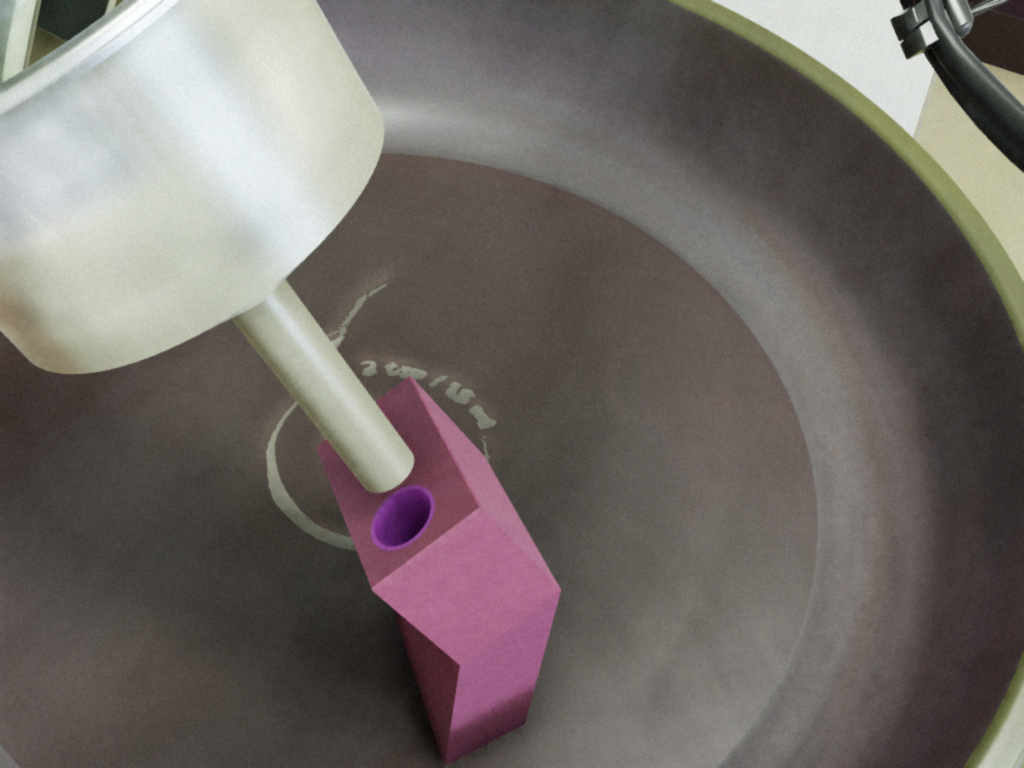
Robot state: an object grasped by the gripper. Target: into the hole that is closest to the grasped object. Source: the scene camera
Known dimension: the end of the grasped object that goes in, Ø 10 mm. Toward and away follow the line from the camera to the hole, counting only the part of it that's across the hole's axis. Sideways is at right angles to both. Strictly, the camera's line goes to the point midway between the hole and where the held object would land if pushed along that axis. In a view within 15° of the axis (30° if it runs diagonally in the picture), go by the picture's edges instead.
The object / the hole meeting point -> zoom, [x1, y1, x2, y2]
[210, 340, 480, 610]
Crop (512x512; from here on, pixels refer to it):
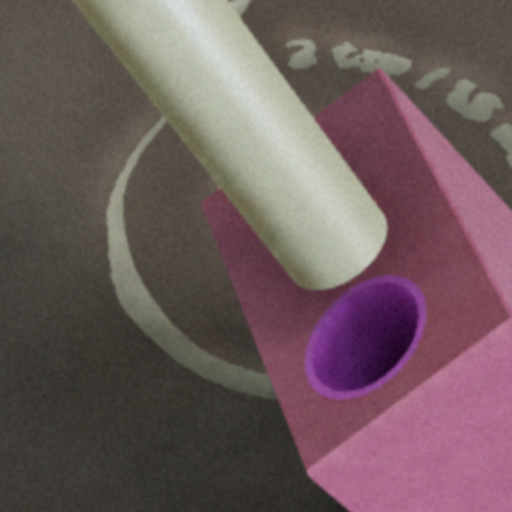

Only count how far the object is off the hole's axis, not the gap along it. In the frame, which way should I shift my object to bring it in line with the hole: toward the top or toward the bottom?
bottom

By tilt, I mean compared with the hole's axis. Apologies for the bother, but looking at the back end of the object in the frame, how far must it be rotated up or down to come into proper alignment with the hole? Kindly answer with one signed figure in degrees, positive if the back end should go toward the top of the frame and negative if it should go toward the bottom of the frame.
-7°

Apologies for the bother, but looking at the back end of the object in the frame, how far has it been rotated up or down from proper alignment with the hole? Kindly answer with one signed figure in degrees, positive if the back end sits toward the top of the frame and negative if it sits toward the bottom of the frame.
+7°

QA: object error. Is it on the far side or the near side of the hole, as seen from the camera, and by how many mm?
Near side, 1.1 mm

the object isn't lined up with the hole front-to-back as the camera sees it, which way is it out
forward, toward the camera

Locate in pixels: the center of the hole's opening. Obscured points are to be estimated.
[365, 336]

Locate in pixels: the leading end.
[338, 246]

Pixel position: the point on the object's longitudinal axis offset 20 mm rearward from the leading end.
[224, 97]

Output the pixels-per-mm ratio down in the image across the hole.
10.8

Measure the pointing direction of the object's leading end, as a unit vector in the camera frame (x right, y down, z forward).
[0.42, 0.68, 0.61]

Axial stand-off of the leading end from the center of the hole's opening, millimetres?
10.7 mm

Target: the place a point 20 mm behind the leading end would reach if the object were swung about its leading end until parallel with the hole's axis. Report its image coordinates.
[206, 118]

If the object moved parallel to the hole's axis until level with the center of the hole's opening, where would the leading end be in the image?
[402, 309]
